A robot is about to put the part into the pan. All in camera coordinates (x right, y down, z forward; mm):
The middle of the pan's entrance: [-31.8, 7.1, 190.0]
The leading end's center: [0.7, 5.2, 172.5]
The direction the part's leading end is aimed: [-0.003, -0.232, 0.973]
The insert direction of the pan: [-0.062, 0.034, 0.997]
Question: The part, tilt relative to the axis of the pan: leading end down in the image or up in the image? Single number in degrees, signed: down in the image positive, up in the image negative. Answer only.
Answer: -15

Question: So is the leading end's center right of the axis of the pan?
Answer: yes

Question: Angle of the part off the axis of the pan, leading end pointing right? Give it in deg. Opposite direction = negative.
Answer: 3

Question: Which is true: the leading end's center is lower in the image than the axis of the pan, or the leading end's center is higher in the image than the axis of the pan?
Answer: higher
